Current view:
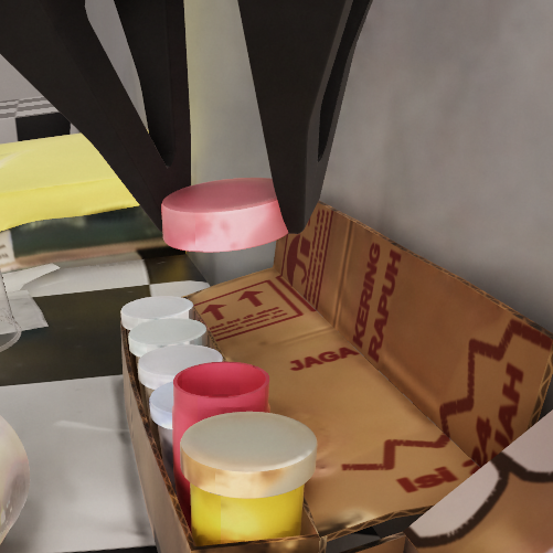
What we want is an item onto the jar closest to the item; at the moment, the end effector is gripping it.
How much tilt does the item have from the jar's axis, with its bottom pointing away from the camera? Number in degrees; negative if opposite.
3

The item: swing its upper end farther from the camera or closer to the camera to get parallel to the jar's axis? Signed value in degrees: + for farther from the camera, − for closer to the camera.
3

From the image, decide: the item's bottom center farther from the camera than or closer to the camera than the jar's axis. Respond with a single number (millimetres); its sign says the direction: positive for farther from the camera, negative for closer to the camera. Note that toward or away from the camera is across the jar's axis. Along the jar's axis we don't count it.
2.1

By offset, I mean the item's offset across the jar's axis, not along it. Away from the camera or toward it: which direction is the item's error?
Away from the camera.

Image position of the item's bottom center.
(226, 232)

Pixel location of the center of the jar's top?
(220, 379)

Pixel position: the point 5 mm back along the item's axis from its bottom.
(226, 210)

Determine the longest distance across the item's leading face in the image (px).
130

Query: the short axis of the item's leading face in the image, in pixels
36

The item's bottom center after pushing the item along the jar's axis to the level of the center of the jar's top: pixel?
(224, 376)
